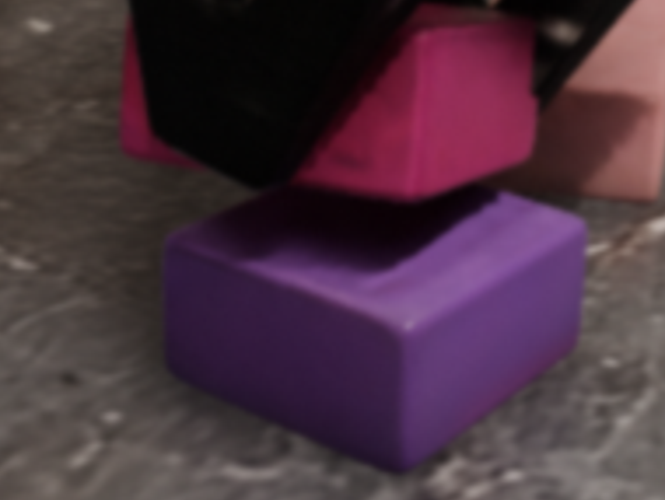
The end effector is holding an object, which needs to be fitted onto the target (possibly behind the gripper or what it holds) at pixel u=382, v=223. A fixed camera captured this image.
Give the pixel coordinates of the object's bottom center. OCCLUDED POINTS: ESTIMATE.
[337, 160]
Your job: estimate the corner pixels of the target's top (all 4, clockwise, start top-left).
[155, 232], [363, 143], [593, 215], [408, 328]
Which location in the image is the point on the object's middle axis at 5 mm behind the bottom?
[341, 110]
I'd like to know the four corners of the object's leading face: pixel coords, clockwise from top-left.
[112, 158], [278, 124], [534, 162], [414, 207]
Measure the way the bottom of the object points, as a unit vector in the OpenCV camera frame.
[-0.09, 0.99, 0.11]
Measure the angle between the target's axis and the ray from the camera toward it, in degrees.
66
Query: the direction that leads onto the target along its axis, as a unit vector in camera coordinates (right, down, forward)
[-0.07, 0.95, 0.31]
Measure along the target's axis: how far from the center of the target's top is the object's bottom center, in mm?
4.8 mm
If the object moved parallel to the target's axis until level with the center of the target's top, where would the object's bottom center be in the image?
[336, 205]
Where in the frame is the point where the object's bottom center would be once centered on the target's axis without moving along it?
[384, 177]
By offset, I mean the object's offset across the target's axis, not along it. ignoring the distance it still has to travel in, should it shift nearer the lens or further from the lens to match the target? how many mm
nearer the lens, 4.1 mm
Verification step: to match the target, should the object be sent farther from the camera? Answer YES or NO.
NO
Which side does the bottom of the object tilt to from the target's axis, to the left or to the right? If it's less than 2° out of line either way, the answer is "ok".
Left
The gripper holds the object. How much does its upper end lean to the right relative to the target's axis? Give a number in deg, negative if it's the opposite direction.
3
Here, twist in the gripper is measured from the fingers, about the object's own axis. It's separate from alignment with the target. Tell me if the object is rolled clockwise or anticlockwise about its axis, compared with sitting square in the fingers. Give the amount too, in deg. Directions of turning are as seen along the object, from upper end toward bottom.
11° anticlockwise
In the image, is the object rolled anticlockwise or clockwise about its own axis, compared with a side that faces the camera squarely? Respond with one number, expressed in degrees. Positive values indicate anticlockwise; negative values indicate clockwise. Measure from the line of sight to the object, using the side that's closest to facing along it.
-27
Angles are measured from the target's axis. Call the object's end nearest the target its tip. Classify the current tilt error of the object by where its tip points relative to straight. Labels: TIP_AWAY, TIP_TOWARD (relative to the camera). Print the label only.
TIP_TOWARD
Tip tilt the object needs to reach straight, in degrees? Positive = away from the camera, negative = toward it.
+12°
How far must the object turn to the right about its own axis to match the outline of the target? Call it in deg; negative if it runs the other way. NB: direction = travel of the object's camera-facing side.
-12
